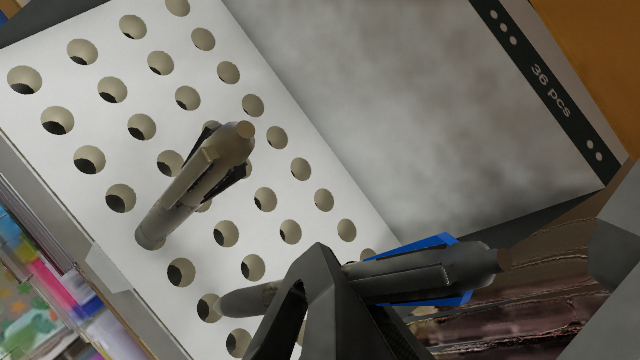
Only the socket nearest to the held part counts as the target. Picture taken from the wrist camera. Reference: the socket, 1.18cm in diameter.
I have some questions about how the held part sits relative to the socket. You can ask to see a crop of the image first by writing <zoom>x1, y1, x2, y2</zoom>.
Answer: <zoom>160, 260, 260, 360</zoom>
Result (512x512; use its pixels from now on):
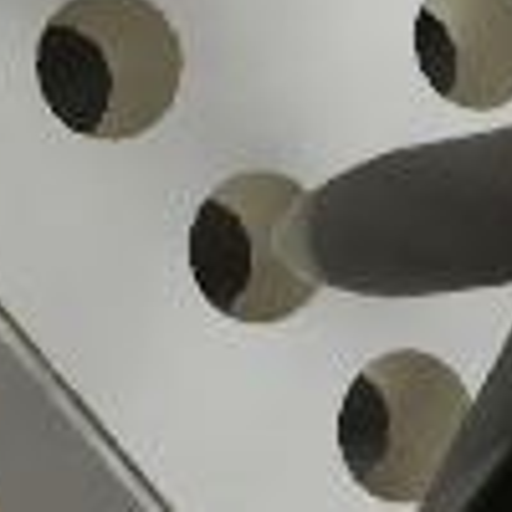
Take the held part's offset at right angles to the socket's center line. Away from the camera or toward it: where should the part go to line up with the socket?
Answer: Toward it
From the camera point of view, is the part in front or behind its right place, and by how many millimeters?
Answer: Behind, 2 mm
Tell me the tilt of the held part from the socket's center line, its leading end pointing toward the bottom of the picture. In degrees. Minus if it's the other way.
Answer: -1
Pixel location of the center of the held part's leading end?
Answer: [285, 242]
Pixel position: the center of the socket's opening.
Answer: [260, 247]
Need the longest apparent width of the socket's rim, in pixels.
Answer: 155 px
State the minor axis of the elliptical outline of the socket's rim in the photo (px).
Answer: 142 px
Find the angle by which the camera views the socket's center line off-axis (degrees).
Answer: 22 degrees
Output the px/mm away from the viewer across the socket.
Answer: 12.1
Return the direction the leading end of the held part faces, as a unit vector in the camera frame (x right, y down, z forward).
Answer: [-0.56, 0.25, 0.79]
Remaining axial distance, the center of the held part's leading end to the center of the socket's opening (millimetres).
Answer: 0 mm
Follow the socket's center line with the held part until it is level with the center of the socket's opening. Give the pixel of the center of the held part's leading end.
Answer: [285, 243]
